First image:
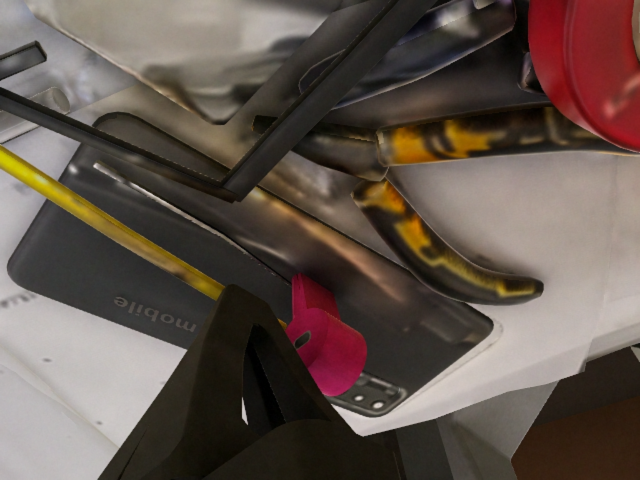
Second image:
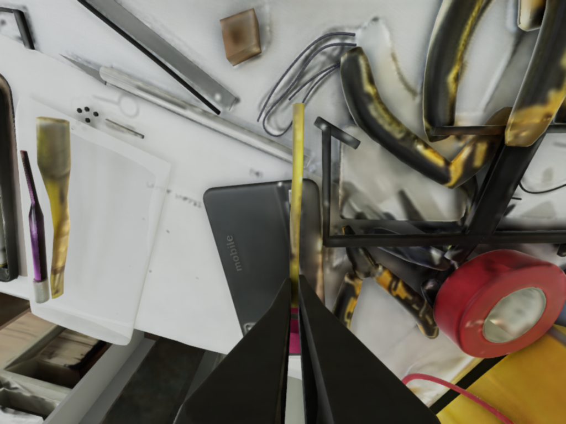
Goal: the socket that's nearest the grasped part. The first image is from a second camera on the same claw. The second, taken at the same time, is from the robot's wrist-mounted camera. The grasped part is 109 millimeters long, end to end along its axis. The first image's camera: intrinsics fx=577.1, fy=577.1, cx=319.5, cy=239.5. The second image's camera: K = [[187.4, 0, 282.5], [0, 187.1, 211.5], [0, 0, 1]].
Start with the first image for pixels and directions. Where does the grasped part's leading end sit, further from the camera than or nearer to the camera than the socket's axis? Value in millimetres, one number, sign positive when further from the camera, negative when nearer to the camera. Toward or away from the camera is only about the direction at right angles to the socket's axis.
0
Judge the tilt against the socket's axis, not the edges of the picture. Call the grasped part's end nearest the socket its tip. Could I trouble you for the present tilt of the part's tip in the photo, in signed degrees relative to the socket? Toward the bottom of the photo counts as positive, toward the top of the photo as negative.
+2°
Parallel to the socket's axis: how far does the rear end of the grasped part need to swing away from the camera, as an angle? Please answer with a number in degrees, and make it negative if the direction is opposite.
-3
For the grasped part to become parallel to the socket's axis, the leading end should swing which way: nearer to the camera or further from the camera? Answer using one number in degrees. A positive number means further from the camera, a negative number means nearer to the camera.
3
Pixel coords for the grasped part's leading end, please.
(281, 330)
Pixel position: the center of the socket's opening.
(302, 340)
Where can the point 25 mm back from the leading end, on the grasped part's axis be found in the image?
(215, 288)
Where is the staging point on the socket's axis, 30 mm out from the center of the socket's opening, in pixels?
(224, 296)
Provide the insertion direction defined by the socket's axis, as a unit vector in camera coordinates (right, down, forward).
[0.70, 0.50, 0.52]
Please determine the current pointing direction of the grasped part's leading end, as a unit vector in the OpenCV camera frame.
[0.71, 0.53, 0.47]
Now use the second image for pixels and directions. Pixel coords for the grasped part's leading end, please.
(294, 306)
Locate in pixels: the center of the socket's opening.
(294, 316)
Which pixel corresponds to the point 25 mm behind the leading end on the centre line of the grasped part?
(295, 271)
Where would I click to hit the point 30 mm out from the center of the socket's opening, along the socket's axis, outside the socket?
(295, 277)
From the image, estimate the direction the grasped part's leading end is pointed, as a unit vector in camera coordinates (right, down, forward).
[0.00, 0.95, 0.31]
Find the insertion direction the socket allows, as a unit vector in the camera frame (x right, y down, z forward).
[0.00, 0.93, 0.37]
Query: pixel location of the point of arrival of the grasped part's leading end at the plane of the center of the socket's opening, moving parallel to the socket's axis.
(294, 316)
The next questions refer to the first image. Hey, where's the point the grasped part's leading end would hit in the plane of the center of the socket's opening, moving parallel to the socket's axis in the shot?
(301, 341)
